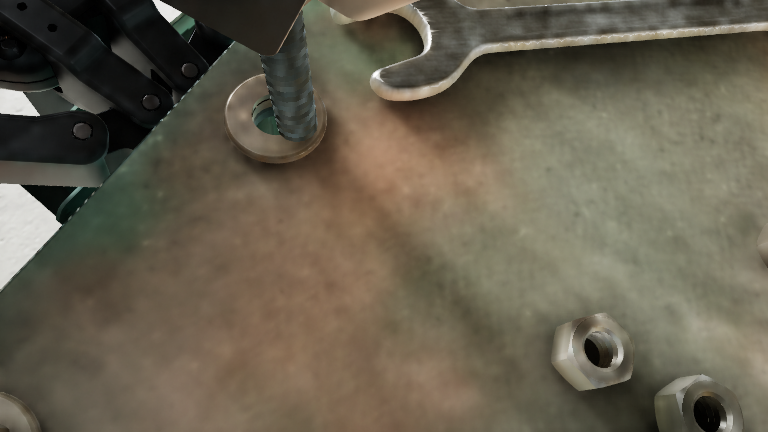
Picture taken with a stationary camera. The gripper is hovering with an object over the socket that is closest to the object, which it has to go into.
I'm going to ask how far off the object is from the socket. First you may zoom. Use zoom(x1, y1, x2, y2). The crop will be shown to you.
zoom(190, 0, 380, 190)
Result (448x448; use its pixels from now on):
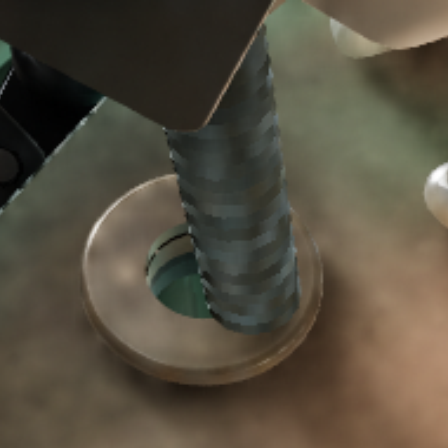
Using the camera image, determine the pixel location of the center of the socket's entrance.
[202, 269]
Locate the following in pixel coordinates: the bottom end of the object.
[254, 299]
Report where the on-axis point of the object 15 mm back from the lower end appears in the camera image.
[235, 199]
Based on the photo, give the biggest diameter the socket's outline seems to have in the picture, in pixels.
115
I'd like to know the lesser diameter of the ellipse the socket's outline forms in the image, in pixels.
98
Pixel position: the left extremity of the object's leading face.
[206, 300]
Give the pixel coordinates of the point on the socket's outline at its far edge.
[204, 221]
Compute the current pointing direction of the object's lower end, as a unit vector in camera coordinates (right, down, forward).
[-0.03, 0.44, 0.90]
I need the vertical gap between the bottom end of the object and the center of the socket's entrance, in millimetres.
3
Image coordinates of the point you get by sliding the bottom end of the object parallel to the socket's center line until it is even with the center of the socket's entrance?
[253, 314]
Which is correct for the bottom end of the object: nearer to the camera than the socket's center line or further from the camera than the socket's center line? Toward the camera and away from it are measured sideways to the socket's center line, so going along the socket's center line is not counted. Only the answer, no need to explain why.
nearer
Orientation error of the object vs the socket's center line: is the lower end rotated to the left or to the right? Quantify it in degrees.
8.2° right
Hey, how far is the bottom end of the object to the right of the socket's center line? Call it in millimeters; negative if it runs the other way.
5
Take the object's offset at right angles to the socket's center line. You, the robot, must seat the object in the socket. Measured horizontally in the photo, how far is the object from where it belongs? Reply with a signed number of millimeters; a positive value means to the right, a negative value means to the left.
+5 mm
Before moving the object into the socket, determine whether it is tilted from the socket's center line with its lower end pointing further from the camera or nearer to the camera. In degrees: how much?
5.2° nearer
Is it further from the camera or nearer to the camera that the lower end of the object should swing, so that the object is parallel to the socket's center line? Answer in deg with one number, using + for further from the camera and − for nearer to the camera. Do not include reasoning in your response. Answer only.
5.2
